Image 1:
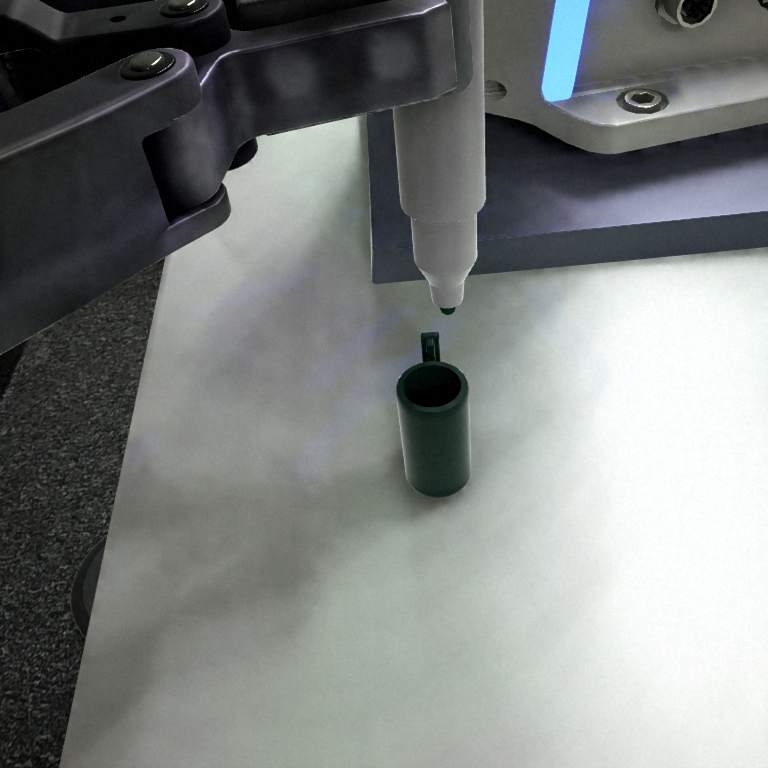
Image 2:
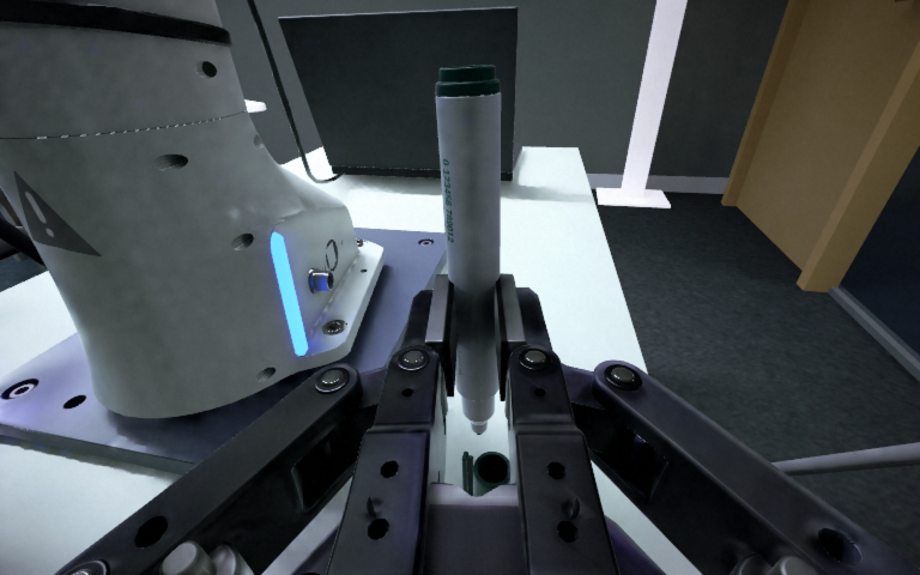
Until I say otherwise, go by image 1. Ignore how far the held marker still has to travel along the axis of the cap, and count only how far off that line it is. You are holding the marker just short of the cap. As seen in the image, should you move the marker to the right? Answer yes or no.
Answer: No
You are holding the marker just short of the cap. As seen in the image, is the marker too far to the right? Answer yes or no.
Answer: Yes
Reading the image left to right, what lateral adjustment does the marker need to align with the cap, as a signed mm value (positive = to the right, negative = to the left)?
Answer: -4.8 mm
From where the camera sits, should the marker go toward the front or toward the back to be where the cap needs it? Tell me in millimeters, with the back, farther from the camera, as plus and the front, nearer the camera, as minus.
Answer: -7.1 mm
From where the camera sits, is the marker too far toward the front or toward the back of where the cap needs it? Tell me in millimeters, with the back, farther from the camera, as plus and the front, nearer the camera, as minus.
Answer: +7.1 mm
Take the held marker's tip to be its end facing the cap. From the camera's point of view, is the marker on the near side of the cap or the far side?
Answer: The far side.
